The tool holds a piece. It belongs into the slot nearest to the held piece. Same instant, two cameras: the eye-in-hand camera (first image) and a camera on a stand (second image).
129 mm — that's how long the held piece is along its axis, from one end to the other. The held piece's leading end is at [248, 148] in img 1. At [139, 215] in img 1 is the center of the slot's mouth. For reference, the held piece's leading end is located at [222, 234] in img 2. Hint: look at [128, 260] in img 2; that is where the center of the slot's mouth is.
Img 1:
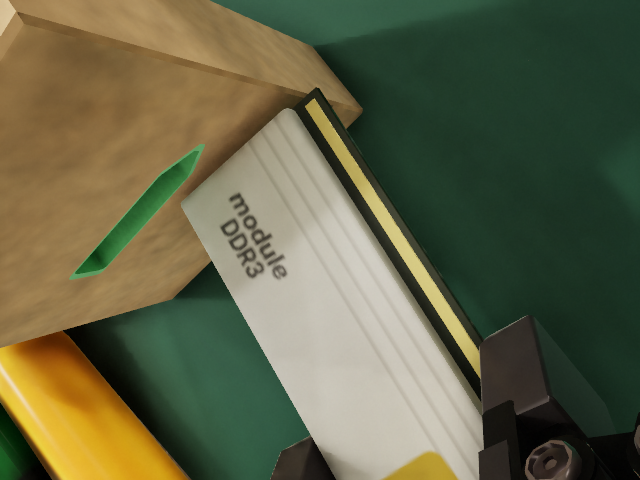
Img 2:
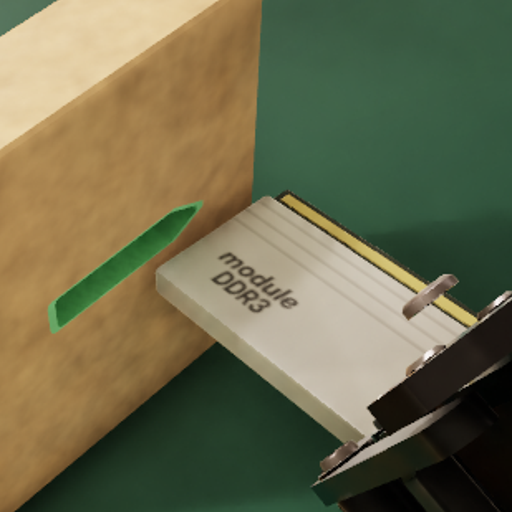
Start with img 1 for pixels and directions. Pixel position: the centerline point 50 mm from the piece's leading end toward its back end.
[416, 424]

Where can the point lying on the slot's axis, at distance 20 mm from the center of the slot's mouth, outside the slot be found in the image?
[205, 314]

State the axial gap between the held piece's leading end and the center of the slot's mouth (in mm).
2 mm

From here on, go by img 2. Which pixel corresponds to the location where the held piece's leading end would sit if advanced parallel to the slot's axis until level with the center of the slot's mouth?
[211, 227]

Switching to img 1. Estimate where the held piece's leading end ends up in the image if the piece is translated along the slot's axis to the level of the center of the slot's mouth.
[240, 137]

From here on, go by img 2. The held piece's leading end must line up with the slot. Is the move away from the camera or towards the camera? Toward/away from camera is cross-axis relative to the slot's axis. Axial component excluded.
towards

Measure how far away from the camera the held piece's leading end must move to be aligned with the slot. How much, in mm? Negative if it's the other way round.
-17

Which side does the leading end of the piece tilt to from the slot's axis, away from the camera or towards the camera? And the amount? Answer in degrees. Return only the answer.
away, 4 deg

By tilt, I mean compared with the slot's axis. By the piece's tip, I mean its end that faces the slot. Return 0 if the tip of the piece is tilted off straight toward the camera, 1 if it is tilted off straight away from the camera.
1

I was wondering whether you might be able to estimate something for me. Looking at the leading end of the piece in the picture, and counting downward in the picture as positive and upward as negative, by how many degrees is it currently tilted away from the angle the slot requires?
-3°

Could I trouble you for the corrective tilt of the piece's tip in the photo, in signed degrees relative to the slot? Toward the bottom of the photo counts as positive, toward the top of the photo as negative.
+3°
